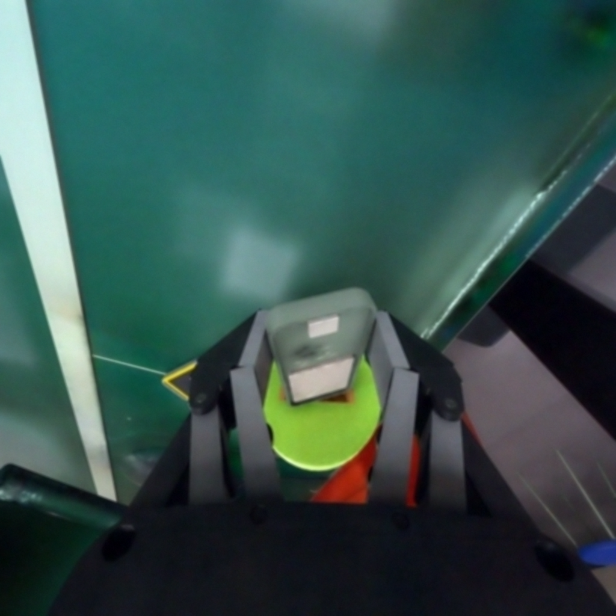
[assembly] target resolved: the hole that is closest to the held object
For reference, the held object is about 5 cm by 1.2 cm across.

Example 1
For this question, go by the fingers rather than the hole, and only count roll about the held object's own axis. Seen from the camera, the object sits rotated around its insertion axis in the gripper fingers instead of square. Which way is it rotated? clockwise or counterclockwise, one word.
counterclockwise
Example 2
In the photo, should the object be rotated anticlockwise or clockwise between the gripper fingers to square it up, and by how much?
It should be rotated 17.3° clockwise between the fingers.
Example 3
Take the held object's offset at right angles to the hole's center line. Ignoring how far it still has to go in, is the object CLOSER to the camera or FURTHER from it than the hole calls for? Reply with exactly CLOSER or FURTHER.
CLOSER
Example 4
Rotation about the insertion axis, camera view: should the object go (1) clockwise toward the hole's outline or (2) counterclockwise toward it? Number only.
1
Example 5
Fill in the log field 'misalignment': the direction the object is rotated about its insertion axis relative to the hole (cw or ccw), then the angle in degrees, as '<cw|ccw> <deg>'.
ccw 18.2
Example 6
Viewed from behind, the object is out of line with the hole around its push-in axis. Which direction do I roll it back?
Clockwise
